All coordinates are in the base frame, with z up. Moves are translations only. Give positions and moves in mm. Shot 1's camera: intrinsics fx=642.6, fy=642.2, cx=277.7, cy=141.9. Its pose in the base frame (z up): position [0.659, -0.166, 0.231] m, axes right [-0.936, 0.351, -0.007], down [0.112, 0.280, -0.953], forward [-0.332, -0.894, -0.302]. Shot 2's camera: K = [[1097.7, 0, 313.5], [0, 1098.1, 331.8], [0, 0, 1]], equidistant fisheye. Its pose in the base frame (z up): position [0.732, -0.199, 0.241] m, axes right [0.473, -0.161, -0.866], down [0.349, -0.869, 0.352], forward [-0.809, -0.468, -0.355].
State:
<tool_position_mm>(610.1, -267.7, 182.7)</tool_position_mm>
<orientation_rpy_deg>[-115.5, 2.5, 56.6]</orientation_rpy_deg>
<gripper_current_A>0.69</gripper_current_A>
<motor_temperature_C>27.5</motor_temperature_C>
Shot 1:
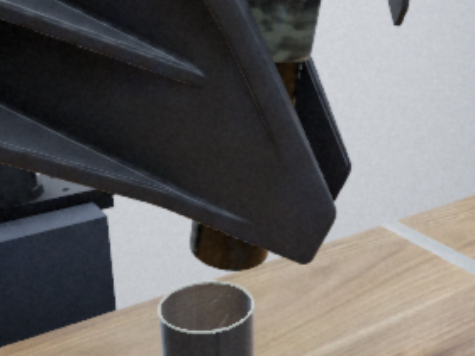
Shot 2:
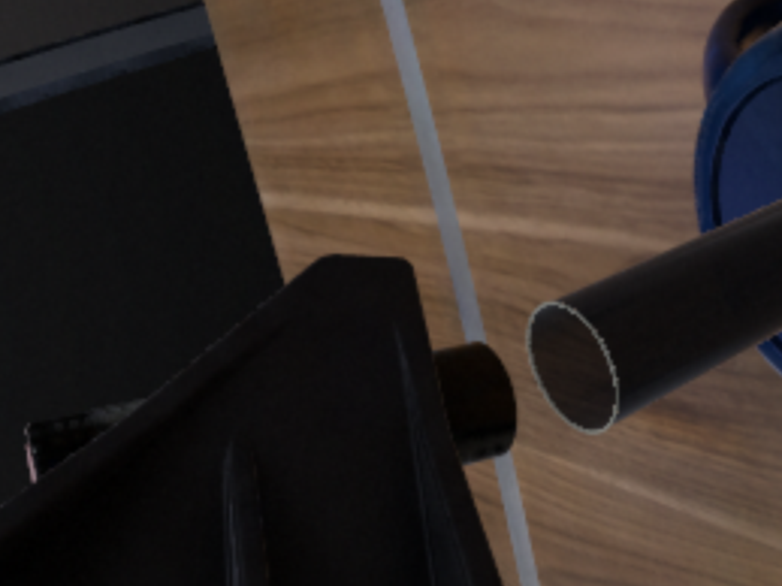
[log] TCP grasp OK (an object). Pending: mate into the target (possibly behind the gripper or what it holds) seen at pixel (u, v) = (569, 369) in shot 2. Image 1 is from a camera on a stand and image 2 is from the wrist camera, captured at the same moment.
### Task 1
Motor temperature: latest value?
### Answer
27.5 C

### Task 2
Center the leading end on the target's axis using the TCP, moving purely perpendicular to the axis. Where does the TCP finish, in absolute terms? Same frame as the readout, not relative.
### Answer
(615.9, -264.6, 182.7)

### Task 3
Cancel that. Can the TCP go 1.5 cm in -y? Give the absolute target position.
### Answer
(610.1, -282.7, 182.7)
